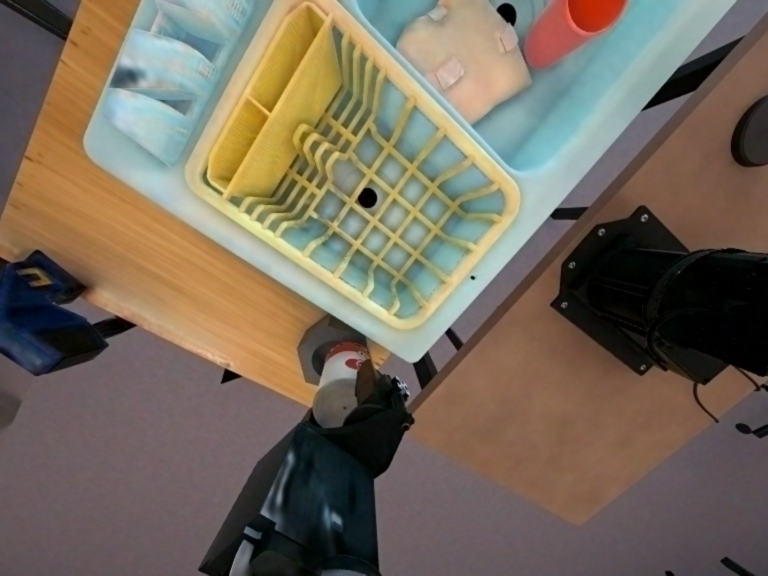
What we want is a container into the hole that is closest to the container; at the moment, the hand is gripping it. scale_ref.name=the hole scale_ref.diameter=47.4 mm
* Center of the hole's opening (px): [335, 361]
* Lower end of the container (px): [349, 364]
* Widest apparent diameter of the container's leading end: 48 px
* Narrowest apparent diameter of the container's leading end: 43 px
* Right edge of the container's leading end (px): [372, 366]
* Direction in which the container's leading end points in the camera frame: [-0.10, -0.22, 0.97]
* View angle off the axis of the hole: 35°
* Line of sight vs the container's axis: 31°
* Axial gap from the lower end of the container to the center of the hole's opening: 16.0 mm
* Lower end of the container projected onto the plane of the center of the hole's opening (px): [349, 354]
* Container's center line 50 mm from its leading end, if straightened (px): [345, 403]
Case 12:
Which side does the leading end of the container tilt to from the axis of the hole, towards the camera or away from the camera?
Away
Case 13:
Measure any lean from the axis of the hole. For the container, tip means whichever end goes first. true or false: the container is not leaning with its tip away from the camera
false
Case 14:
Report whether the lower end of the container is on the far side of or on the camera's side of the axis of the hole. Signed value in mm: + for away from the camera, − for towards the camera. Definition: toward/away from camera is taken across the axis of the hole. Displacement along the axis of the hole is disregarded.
-9.3
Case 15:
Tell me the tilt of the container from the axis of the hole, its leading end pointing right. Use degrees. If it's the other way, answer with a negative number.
0
